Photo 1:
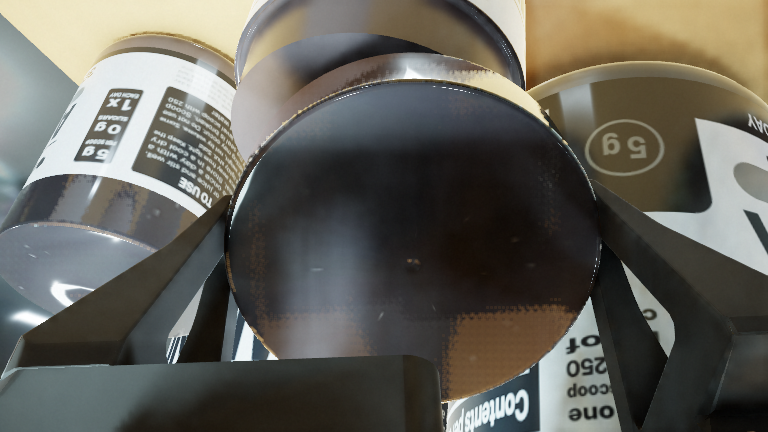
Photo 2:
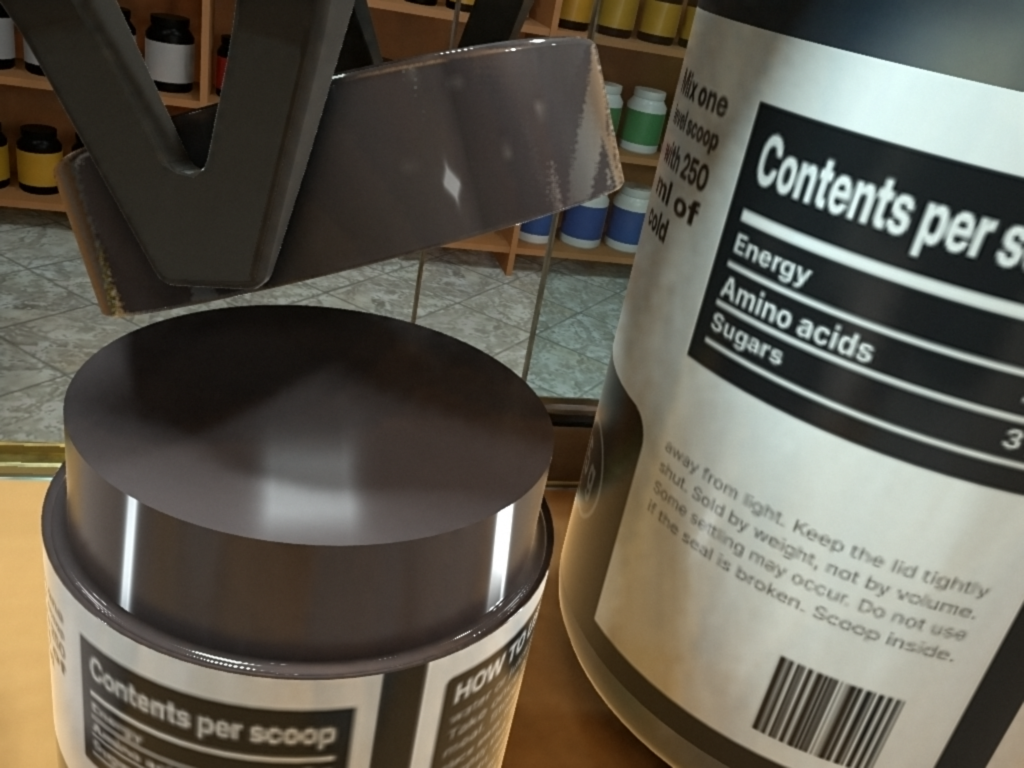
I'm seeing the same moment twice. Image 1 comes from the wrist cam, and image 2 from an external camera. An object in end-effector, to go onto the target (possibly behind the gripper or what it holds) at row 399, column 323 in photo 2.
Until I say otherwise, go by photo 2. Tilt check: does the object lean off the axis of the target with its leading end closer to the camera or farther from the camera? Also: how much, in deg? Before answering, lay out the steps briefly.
If it were straight, the object would be seen about 71° from end-on
It's seen about 87° from end-on
Its tail end leans 87 - 71 = 16° farther from the camera, so its leading end points closer to the camera
So: 16 degrees closer
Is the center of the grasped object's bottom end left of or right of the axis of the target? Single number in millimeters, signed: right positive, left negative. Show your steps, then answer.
Leading end at (371, 244), target at (323, 399)
Gap along the axis ≈ 25.2 mm
Pushed straight on, it lands at (357, 369)
Its miss has a component of 29.7 px right
Scale that way ≈ 5.51 px/mm
Offset = 29.7 / 5.51 = 5.4 mm
So: 5.4
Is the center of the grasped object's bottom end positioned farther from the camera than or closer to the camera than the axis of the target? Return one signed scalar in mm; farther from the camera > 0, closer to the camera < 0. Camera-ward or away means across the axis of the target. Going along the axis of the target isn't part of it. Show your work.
Photo 2: leading end at (371, 244), target at (323, 399)
Photo 1: leading end at (409, 218), target at (369, 146)
Let g be the gap along the axis, d the offset away from photo 2's camera, and s the offset to the right in photo 2
s ≈ 5.4 mm
In photo 2 it looks 28.4 mm out along the axis: 0.88 g + 0.48 d - 0.01 s = 28.4
In photo 1 it looks 14.2 mm across the axis (right is positive): 0.88 d + 0.48 s = 14.2
Solving: g = 25.1 mm, d = 13.2 mm
So: 13.2
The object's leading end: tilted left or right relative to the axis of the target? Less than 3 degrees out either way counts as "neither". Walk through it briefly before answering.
Leading end at (371, 244)
20 mm back along its center line: (340, 132)
If it were straight, that would be at (383, 132)
The difference has a component of 43.4 px left
At about 5.93 px/mm, that's 43.4 / 5.93 = 7.3 mm
Its tail end leans asin(7.3 / 20) = 21° that way, so its leading end points right
So: right
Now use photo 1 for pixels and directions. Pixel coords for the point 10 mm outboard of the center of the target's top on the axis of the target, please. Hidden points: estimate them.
(364, 172)
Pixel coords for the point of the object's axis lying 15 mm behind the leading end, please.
(411, 246)
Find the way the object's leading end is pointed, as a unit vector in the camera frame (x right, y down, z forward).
[0.00, -0.46, 0.89]
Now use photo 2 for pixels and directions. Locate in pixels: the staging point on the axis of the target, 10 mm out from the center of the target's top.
(328, 349)
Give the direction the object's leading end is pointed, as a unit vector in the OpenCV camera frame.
[0.23, 0.94, 0.24]
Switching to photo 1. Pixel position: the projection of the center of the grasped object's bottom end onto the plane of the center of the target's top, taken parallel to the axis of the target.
(417, 151)
